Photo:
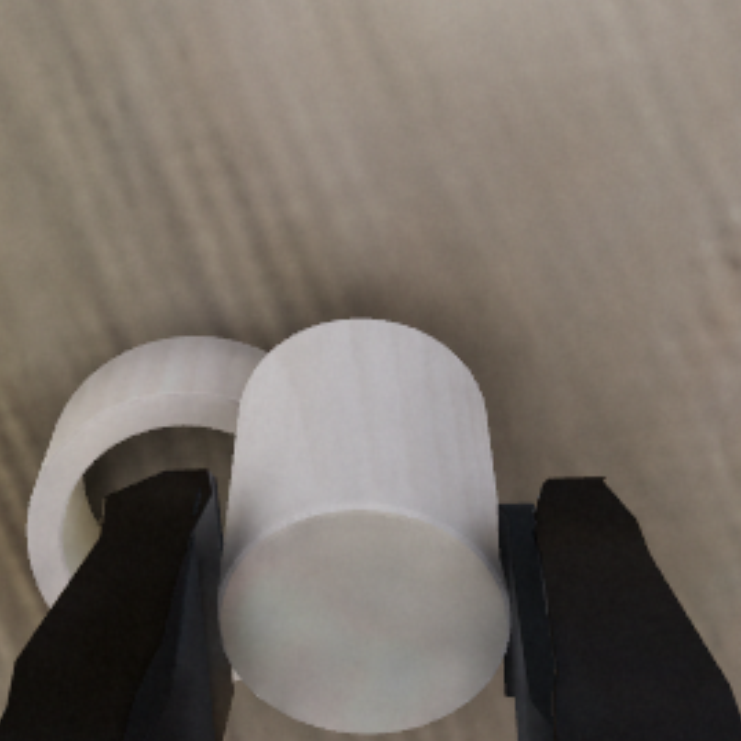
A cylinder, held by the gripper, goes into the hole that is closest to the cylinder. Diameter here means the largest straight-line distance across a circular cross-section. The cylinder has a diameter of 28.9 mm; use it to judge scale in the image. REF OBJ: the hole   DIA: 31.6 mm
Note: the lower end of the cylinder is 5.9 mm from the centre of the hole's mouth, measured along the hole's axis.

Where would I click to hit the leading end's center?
[362, 423]
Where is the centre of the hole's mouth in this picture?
[189, 544]
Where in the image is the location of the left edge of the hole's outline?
[60, 532]
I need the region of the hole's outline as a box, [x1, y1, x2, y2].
[61, 428, 317, 656]
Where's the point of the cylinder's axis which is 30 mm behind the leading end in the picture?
[363, 625]
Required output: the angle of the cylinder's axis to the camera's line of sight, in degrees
38°
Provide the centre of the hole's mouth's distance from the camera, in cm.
19.7 cm
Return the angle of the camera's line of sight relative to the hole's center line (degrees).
35°
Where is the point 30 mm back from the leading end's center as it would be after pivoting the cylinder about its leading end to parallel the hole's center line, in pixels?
[364, 591]
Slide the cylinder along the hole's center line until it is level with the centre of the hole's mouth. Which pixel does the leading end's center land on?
[361, 396]
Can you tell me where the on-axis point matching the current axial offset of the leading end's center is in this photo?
[183, 575]
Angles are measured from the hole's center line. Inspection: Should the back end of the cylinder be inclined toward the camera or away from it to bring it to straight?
The back end should be inclined 8° toward the camera.
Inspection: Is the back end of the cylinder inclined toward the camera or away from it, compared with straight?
The back end is inclined 8° away from the camera.
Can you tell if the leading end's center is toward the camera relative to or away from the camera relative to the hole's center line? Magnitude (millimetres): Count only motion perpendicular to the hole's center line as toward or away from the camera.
toward, 22 mm
